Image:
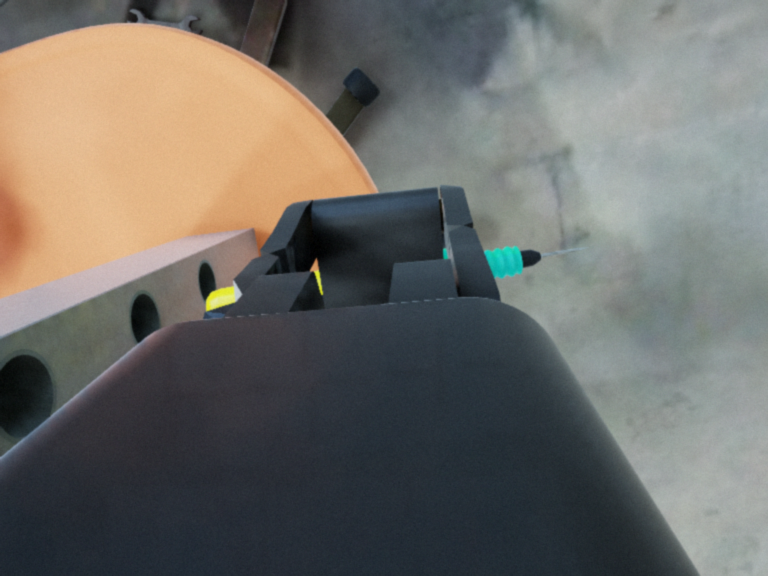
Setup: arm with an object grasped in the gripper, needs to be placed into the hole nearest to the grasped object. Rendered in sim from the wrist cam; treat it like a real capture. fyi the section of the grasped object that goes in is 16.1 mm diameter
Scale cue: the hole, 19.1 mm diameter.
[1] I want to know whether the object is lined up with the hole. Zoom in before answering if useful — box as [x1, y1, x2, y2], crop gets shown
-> [80, 230, 250, 400]
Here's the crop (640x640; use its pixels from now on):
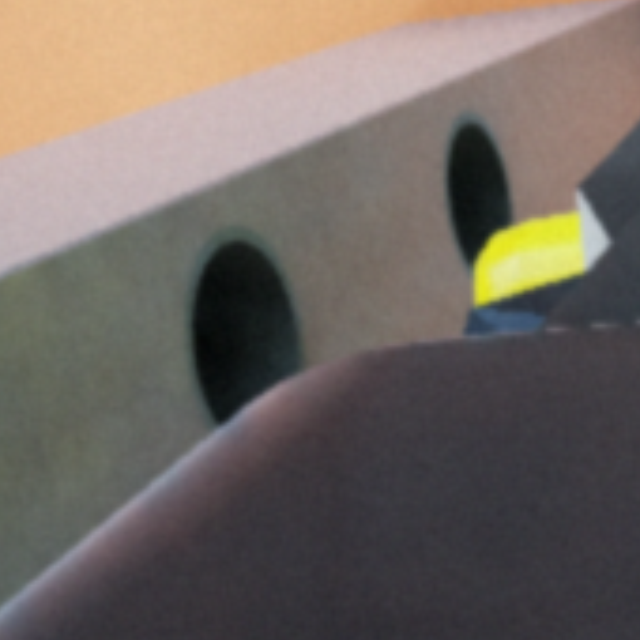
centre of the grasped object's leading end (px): [485, 318]
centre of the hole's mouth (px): [248, 345]
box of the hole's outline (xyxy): [192, 240, 298, 450]
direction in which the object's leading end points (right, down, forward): [-0.98, 0.17, -0.09]
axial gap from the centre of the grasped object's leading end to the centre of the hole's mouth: 23.5 mm
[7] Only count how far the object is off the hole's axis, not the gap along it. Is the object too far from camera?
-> No
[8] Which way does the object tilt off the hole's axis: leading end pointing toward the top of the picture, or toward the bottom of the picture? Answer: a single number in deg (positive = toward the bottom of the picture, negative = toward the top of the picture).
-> +4
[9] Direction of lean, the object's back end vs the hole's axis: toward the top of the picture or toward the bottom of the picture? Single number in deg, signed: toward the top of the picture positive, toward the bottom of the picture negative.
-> +4
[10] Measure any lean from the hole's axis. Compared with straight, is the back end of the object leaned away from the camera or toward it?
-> Away from the camera
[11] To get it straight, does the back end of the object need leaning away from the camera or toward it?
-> Toward the camera
